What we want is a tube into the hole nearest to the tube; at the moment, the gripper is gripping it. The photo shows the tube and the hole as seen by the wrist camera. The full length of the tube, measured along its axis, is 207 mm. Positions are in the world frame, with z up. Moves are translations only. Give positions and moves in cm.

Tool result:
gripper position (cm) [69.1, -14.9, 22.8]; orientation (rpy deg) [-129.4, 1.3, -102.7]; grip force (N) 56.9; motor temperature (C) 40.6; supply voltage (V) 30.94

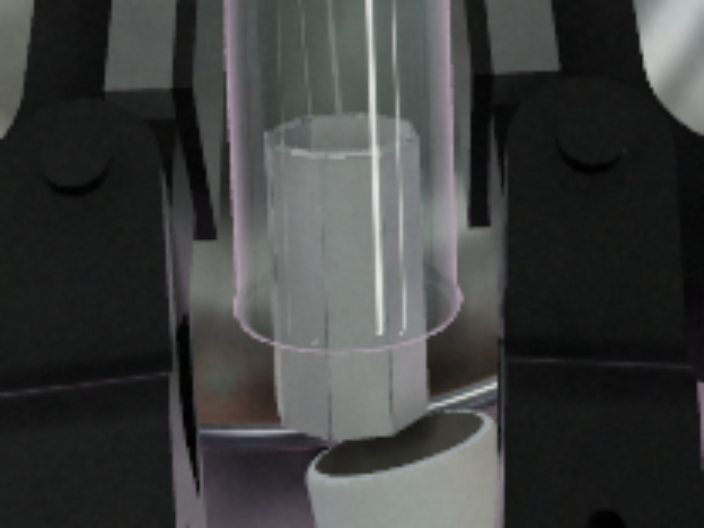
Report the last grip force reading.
56.9 N
